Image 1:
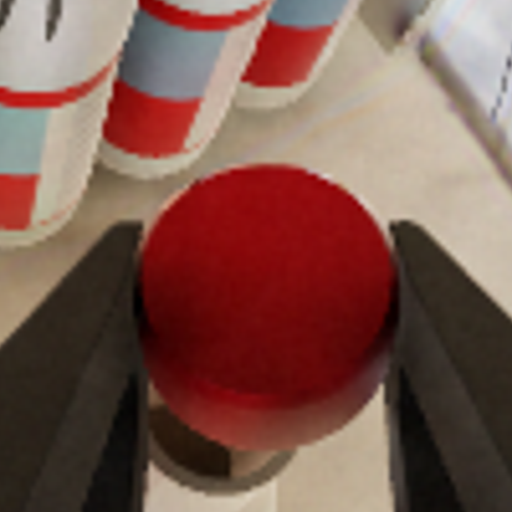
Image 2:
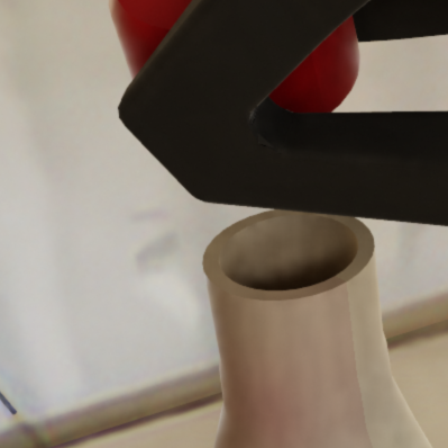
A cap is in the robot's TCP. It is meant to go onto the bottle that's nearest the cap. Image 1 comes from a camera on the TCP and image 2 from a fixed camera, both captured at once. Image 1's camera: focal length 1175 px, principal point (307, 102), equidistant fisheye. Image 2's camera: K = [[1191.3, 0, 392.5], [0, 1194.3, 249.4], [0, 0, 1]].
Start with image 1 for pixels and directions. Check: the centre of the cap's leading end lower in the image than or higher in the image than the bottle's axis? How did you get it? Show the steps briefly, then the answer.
Lower end at (266, 330), bottle at (218, 407)
Gap along the axis ≈ 23.5 mm
Pushed straight on, it lands at (216, 395)
Its miss has a component of 12.3 px up in the image
Scale that way ≈ 8.12 px/mm
Offset = 12.3 / 8.12 = 1.5 mm
Answer: Higher
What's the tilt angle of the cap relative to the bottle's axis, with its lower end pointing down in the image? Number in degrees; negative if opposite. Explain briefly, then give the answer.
Lower end at (266, 330)
10 mm back along its center line: (266, 293)
If it were straight, that would be at (294, 295)
The difference has a component of 0.3 px up in the image
At about 10.09 px/mm, that's 0.3 / 10.09 = 0.0 mm
Its tail end leans asin(0.0 / 10) = 0° that way
Answer: 0
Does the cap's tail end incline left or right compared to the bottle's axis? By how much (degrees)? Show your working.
Lower end at (266, 330)
10 mm back along its center line: (266, 293)
If it were straight, that would be at (294, 295)
The difference has a component of 26.7 px left
At about 10.59 px/mm, that's 26.7 / 10.59 = 2.5 mm
Its tail end leans asin(2.5 / 10) = 14° that way, so its lower end points right
Answer: 14 degrees left
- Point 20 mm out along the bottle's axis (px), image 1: (259, 356)
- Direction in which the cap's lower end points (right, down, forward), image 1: [-0.03, 0.52, 0.85]
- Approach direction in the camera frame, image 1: [-0.28, 0.49, 0.82]
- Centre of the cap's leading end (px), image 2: (250, 74)
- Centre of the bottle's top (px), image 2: (288, 250)
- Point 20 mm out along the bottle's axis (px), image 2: (267, 102)
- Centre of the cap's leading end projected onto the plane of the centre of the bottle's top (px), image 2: (276, 250)
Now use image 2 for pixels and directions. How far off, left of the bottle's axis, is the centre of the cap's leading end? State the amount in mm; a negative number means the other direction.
1.5
